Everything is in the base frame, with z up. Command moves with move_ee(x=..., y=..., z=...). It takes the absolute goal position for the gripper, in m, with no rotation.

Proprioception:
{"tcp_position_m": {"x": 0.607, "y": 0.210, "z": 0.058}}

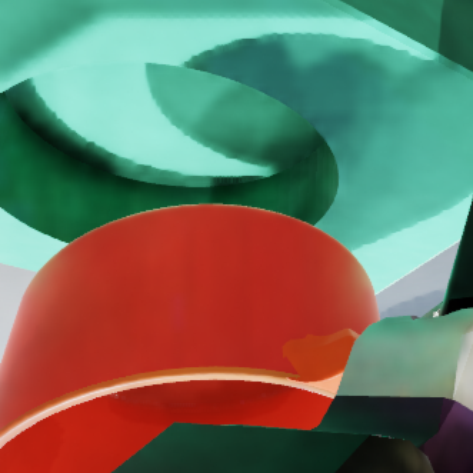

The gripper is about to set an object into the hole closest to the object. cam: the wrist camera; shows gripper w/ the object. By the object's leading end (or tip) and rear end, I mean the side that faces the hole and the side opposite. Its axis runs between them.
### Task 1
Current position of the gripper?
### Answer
{"x": 0.607, "y": 0.210, "z": 0.058}
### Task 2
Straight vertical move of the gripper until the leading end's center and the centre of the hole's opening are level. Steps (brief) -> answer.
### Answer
Now at {"x": 0.607, "y": 0.210, "z": 0.058}
Move by {"x": 0.000, "y": 0.000, "z": -0.022}
x: 0.607 + 0.000 = 0.607
y: 0.210 + 0.000 = 0.210
z: 0.058 - 0.022 = 0.036
So: move_ee(x=0.607, y=0.210, z=0.036)
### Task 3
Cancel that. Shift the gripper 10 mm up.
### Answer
move_ee(x=0.607, y=0.210, z=0.068)
